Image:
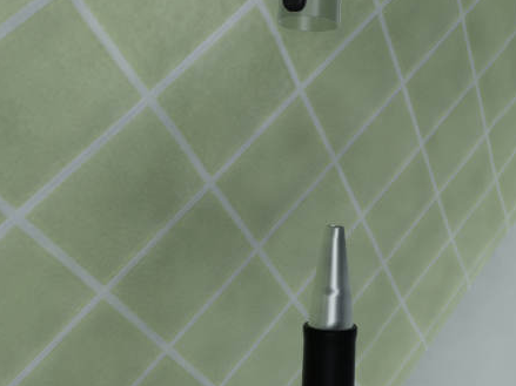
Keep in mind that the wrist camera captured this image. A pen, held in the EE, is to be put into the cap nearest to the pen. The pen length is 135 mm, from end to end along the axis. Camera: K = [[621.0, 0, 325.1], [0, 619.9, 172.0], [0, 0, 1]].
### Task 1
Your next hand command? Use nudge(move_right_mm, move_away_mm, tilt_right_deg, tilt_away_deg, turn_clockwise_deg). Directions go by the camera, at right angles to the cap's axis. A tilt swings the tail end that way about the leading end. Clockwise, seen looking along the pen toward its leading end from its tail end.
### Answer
nudge(-5.4, -1.1, 0, 0, 0)
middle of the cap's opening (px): (308, 24)
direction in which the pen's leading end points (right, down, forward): [0.04, -1.00, 0.02]
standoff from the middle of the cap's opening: 30.9 mm
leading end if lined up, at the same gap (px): (299, 224)
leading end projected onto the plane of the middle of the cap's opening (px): (343, 27)
